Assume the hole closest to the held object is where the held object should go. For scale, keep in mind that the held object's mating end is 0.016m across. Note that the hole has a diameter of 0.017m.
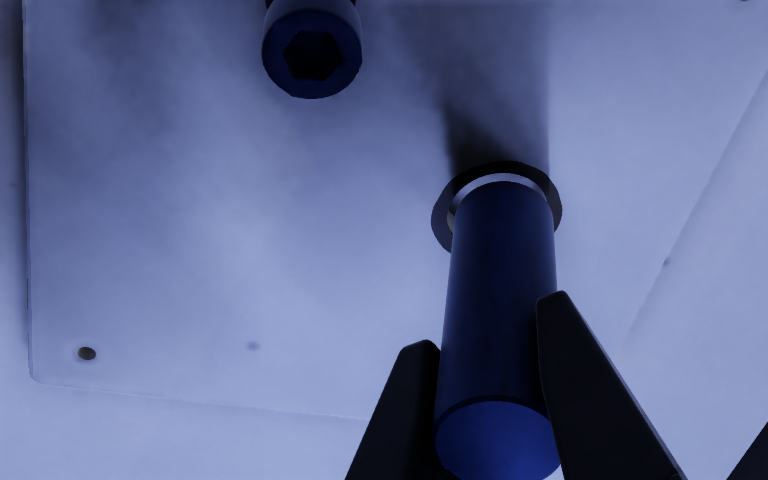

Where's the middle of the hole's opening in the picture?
(497, 215)
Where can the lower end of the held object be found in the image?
(503, 221)
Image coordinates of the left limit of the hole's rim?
(448, 227)
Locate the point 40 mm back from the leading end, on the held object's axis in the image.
(497, 392)
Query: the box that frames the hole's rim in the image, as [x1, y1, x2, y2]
[447, 173, 547, 254]
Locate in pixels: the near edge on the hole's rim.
(487, 174)
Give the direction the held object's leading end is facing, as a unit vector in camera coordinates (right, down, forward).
[0.13, -0.56, 0.82]
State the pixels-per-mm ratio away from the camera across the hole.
4.7
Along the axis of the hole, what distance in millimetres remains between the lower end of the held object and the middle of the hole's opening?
5.0 mm
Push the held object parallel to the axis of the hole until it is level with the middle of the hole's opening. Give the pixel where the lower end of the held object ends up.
(499, 204)
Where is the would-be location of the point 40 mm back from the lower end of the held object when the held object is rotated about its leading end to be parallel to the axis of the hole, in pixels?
(551, 408)
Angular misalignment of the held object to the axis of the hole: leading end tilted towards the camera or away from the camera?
Away
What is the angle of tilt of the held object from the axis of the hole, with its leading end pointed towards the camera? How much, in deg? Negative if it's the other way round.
-7
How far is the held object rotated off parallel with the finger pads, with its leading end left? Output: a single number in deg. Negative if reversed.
0
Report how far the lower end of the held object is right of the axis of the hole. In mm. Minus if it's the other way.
+0.7
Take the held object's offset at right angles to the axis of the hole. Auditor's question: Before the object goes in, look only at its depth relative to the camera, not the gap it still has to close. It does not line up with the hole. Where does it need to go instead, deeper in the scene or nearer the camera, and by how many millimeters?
Deeper in the scene, 2.2 mm
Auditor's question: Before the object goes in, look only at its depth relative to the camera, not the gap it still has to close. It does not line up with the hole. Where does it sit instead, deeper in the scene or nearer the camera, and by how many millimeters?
Nearer the camera, 2.2 mm
